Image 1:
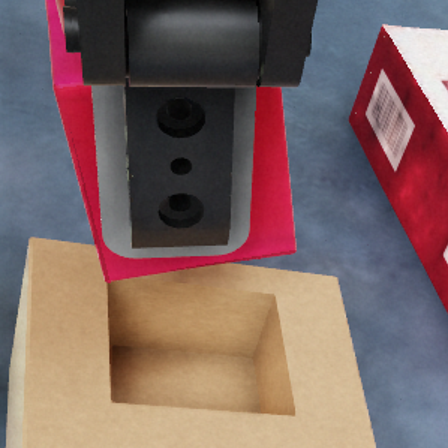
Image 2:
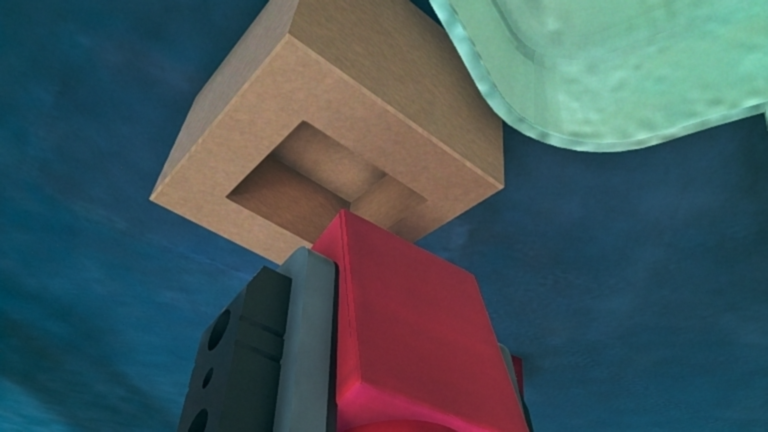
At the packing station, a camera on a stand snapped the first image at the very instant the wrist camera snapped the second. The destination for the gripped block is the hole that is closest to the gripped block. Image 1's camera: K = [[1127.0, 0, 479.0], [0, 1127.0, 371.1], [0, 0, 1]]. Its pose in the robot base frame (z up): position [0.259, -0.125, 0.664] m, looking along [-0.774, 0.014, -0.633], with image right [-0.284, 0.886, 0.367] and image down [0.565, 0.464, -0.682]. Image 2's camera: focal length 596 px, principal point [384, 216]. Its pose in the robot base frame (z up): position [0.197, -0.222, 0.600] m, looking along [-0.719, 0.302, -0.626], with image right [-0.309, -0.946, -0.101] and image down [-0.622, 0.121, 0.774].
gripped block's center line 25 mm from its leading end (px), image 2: [377, 403]
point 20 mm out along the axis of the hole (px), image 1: [224, 263]
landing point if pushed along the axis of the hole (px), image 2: [376, 209]
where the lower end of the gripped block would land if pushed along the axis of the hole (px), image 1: [166, 302]
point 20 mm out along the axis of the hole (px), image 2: [307, 274]
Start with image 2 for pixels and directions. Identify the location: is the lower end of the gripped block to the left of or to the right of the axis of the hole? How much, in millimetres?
right, 12 mm
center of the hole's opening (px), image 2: [324, 198]
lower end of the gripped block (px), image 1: [191, 209]
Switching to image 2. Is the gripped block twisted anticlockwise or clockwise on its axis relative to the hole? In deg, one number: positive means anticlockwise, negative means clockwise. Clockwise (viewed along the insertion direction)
3
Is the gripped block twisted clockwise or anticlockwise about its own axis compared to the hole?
anticlockwise
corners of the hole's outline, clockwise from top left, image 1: [106, 274], [275, 294], [296, 416], [110, 402]
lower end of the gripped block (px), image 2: [364, 297]
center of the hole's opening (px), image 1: [199, 344]
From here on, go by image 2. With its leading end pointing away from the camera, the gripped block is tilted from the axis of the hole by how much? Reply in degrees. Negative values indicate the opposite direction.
17
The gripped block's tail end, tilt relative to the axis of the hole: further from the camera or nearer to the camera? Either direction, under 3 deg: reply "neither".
nearer
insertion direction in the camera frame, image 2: [0.10, -0.77, 0.63]
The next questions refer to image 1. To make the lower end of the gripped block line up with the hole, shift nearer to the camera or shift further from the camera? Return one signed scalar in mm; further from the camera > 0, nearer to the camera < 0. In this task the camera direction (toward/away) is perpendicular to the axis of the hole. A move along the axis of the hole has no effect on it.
-9
